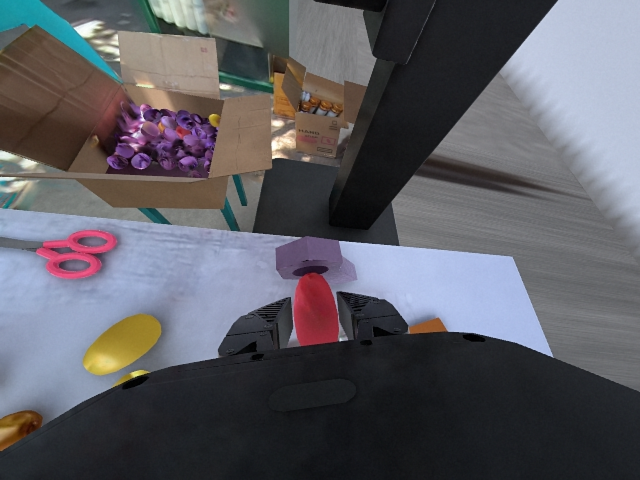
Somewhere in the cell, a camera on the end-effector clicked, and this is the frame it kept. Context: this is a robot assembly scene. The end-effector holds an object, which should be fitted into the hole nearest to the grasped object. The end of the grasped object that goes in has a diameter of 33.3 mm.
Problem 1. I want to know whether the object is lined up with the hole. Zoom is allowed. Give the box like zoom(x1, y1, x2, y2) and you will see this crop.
zoom(250, 260, 360, 370)
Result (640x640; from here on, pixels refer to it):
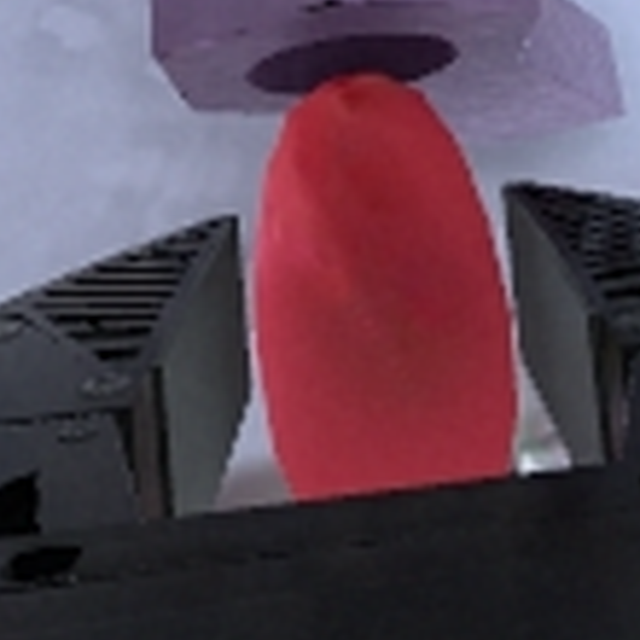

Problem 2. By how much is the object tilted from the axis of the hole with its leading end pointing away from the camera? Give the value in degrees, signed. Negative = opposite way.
0

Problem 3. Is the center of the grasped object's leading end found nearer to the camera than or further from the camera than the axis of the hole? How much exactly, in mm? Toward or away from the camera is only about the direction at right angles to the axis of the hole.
Can't tell exactly from this view: somewhere between 1 mm further and 16 mm further. A closer look or another angle would help.

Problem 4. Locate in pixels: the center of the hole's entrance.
(353, 67)

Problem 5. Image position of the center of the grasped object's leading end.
(353, 80)

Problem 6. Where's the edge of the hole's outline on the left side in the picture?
(245, 80)

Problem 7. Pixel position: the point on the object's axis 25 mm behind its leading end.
(372, 234)

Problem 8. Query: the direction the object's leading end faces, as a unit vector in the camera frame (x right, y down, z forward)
[-0.14, -0.89, 0.42]

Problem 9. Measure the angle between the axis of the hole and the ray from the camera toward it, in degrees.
74 degrees

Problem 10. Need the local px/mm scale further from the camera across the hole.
1.7

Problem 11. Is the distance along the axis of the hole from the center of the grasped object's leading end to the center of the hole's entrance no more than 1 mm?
yes

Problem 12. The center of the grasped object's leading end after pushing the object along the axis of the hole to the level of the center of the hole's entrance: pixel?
(353, 77)

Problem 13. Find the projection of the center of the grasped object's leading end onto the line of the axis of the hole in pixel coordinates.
(353, 70)

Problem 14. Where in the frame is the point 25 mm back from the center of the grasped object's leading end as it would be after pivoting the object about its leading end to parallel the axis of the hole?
(371, 235)

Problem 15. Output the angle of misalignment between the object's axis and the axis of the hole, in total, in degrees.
1 degree
